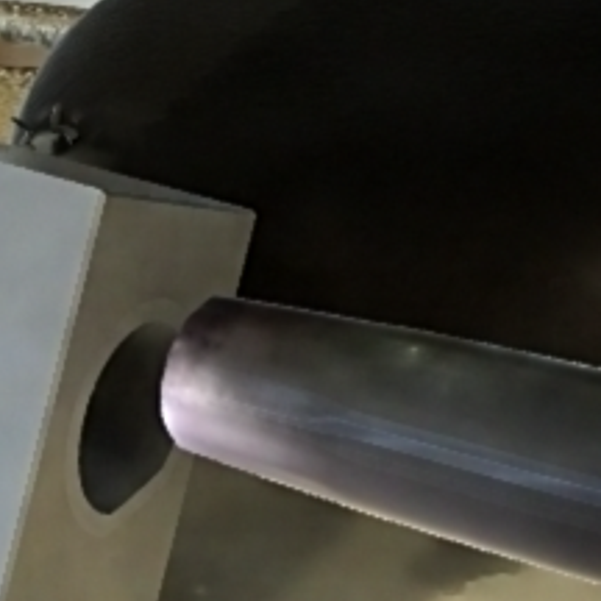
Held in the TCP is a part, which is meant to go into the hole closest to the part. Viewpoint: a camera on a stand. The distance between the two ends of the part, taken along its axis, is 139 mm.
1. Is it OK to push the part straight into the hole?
No. Tilt the part's back end 2° down in the image, pivoting on its leading end. Move the part 6 mm down in the image and 7 mm away from the camera. Then guide it straight in.
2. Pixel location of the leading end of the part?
x=199, y=370
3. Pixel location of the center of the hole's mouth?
x=133, y=418
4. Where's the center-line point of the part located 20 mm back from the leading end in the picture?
x=383, y=418
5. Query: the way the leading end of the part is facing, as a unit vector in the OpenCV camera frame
[-0.78, -0.22, 0.59]
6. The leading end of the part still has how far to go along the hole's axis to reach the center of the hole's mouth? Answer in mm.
9 mm
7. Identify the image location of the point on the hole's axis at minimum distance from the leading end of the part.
x=210, y=442
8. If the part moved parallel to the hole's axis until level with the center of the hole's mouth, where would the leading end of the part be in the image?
x=120, y=346
